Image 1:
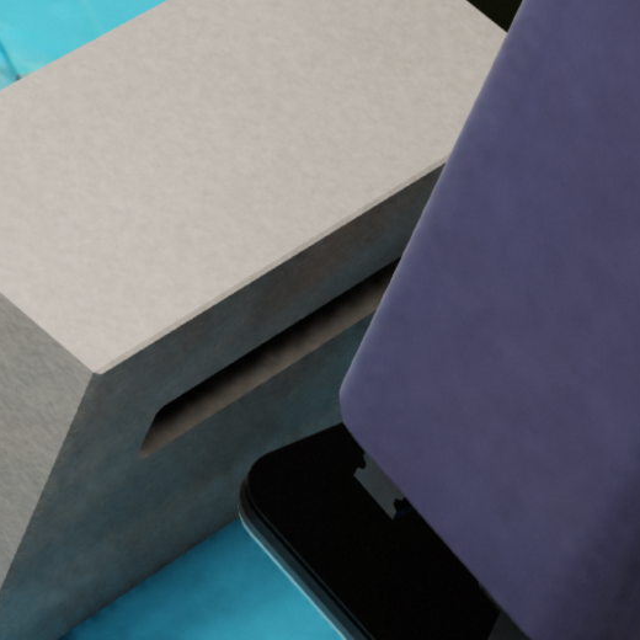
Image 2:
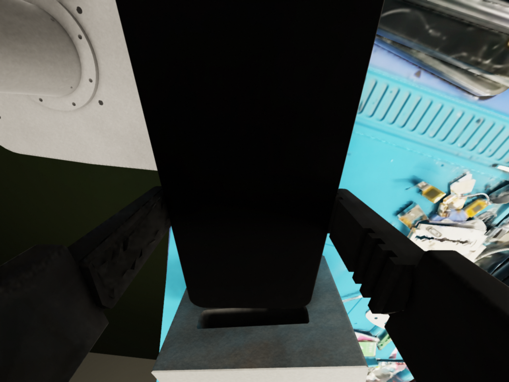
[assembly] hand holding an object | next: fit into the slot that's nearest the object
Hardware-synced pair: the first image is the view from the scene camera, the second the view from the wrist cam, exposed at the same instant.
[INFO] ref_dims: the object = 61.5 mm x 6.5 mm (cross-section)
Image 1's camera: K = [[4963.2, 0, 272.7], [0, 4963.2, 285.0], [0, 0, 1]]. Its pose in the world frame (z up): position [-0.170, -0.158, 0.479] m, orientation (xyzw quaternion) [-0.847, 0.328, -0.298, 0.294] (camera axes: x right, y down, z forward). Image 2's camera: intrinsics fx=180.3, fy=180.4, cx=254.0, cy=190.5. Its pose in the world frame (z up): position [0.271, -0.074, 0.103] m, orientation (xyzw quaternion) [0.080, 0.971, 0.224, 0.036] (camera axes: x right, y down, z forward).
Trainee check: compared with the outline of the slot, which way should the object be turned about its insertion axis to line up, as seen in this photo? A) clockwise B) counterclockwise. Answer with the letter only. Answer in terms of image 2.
A
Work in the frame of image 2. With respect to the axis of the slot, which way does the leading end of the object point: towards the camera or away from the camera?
Away
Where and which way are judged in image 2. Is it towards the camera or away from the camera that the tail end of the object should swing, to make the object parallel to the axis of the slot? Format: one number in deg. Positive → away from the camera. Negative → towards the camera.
4
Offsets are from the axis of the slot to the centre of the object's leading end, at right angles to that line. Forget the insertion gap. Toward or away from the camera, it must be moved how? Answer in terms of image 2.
Away from the camera
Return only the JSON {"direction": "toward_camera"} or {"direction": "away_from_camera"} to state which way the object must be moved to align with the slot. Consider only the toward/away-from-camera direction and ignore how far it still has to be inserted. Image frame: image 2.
{"direction": "away_from_camera"}
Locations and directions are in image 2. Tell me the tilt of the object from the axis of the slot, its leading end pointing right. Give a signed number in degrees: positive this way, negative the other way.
-10
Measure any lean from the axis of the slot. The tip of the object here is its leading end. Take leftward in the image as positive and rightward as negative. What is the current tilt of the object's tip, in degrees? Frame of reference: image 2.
10°
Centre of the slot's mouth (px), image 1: [296, 342]
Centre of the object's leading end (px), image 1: [387, 411]
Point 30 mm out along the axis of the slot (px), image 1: [461, 481]
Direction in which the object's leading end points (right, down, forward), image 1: [-0.61, -0.66, 0.43]
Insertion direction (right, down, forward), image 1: [-0.73, -0.61, 0.30]
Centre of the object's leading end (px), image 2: [250, 303]
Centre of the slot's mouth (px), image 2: [251, 316]
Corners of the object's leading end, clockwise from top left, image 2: [200, 297], [300, 298], [303, 310], [197, 309]
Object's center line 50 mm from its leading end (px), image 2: [250, 228]
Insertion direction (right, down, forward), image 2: [0.17, 0.89, 0.43]
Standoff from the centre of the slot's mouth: 17.3 mm
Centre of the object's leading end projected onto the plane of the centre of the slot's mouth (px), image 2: [255, 322]
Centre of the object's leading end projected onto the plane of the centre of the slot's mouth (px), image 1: [292, 331]
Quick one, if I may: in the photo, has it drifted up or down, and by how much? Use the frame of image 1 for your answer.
Up, 0.7 mm
